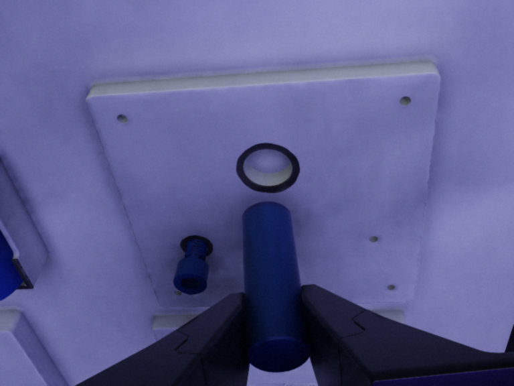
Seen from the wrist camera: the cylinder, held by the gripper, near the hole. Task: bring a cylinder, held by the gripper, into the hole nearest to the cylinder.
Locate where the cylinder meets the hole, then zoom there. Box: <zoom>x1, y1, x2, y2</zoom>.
<zoom>100, 66, 420, 386</zoom>
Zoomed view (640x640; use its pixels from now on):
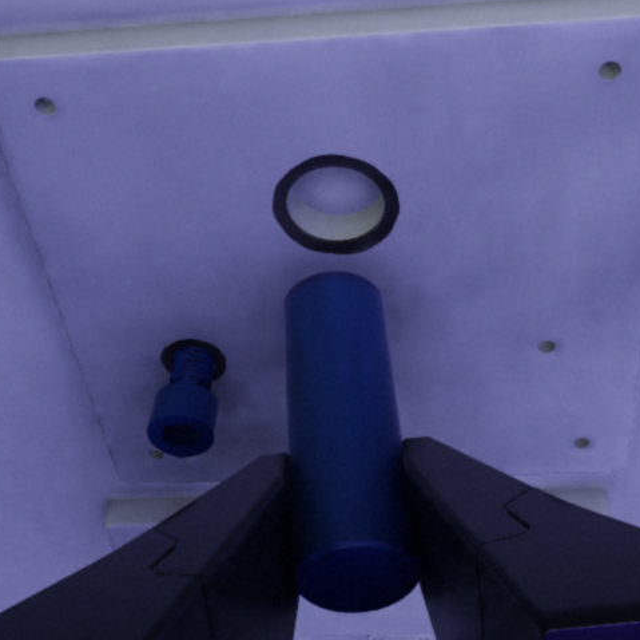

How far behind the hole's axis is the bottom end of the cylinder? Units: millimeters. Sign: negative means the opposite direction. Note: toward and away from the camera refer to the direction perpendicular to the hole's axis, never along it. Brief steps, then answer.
Leading end at (333, 306), hole at (335, 206)
Gap along the axis ≈ 22.5 mm
Pushed straight in, it lands at (338, 216)
Its miss has a component of 9.6 px away from the viewer
Scale that way ≈ 4.47 px/mm
Offset = 9.6 / 4.47 = 2.1 mm
=> 2.1

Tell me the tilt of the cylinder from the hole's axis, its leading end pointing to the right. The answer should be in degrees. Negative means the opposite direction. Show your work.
Leading end at (333, 306)
30 mm back along its center line: (345, 456)
If it were straight, that would be at (324, 456)
The difference has a component of 21.7 px to the right
At about 7.19 px/mm, that's 21.7 / 7.19 = 3.0 mm
Its back end leans asin(3.0 / 30) = 6° that way, so its leading end points to the left
=> -6

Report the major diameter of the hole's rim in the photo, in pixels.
99 px

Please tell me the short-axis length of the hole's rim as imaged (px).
77 px

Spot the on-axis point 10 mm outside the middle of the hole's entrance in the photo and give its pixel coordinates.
(332, 244)

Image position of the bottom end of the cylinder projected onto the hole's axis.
(329, 296)

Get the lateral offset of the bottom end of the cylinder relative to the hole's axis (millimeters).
2.2 mm
